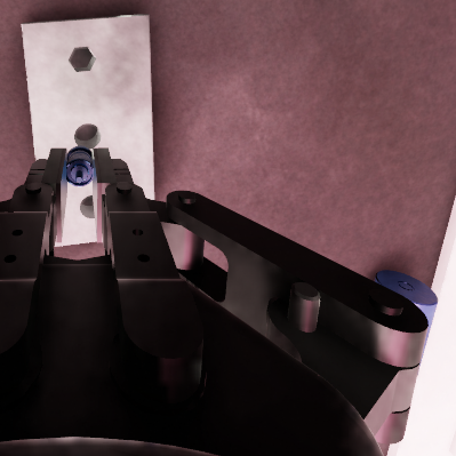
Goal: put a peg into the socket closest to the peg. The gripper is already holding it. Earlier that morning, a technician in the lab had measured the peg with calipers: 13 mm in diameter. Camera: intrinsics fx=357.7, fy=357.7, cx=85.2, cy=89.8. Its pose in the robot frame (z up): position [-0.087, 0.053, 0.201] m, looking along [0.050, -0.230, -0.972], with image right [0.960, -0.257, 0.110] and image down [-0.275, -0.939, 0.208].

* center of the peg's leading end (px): (80, 158)
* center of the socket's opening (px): (87, 136)
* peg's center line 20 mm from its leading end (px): (79, 177)
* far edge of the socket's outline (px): (91, 148)
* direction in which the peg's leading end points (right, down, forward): [0.00, -0.19, 0.98]
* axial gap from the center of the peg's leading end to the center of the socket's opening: 26 mm
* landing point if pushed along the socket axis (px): (75, 139)

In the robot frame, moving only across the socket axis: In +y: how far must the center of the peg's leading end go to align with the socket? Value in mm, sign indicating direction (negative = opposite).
0

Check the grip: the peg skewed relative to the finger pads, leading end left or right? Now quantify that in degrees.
right, 1 deg

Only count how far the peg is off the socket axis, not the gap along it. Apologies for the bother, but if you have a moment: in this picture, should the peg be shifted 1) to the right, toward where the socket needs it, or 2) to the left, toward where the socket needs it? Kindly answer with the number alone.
1

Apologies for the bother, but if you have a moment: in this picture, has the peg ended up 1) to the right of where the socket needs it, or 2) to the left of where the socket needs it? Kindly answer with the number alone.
2

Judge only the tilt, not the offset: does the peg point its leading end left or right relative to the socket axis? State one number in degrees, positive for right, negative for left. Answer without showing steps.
+6

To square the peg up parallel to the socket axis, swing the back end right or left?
right

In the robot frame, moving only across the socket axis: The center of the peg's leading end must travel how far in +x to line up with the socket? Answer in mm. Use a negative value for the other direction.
+7

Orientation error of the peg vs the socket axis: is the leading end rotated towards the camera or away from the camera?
away

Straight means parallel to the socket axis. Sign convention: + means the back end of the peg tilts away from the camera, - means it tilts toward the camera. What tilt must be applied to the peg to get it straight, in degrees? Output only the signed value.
+3

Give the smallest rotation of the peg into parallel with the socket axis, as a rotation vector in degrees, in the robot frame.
[3, 6, 0]

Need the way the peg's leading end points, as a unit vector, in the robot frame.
[0.10, -0.05, -0.99]
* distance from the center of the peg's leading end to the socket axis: 7 mm
